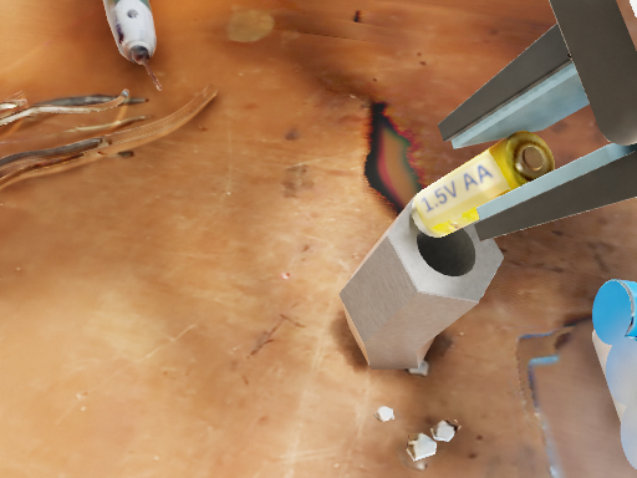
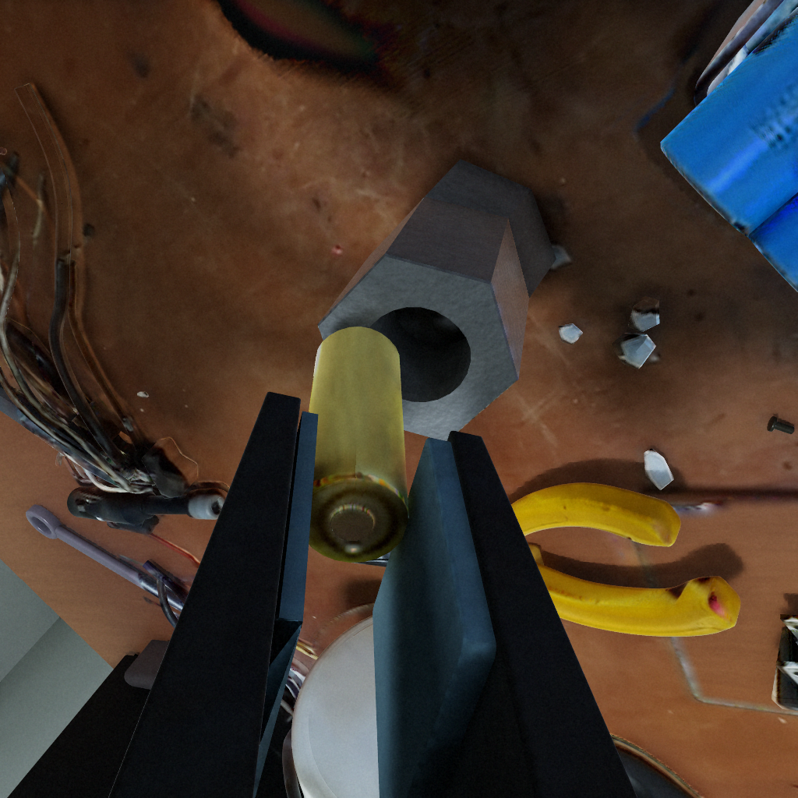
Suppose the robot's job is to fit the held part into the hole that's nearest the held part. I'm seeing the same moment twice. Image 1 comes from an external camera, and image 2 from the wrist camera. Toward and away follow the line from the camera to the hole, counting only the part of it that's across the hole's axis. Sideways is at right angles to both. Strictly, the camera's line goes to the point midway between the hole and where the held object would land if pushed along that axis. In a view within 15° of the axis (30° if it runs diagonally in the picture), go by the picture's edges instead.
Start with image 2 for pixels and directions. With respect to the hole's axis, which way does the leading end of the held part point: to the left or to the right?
Left
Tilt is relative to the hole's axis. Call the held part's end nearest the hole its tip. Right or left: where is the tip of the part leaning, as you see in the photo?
left
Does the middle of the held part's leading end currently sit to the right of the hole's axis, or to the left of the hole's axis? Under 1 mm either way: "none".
Left
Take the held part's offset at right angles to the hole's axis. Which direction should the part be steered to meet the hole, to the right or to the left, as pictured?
It should be steered to the right.
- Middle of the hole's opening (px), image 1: (447, 246)
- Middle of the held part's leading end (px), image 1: (433, 213)
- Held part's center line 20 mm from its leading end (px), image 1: (472, 191)
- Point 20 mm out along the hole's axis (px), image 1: (481, 212)
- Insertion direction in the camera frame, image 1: [-0.29, 0.44, 0.85]
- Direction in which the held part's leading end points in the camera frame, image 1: [-0.36, 0.25, 0.90]
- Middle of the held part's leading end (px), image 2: (358, 359)
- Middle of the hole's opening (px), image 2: (416, 353)
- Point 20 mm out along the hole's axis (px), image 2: (395, 403)
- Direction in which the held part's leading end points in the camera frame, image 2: [-0.03, -0.49, 0.87]
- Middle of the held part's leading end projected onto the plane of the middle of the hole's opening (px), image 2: (363, 349)
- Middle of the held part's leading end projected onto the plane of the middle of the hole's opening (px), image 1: (426, 220)
